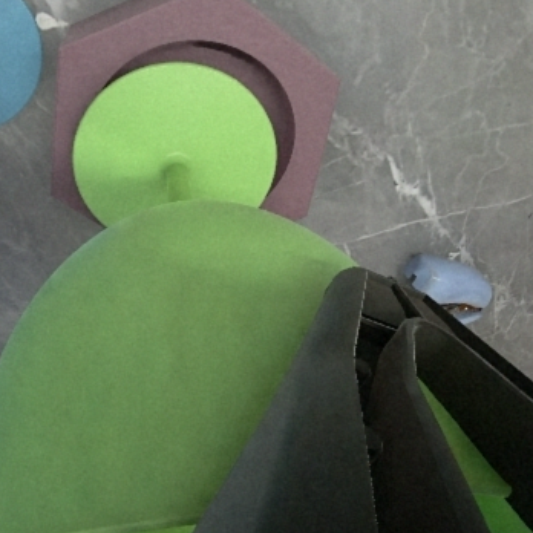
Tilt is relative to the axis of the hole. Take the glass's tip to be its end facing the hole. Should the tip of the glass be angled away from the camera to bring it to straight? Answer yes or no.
no

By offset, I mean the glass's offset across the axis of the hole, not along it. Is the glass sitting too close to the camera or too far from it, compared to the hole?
Too far

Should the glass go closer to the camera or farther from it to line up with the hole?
Closer

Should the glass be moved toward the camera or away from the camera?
toward the camera

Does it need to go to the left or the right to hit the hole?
right

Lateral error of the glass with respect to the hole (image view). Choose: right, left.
Left

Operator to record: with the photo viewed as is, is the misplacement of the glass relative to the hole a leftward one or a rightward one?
Leftward
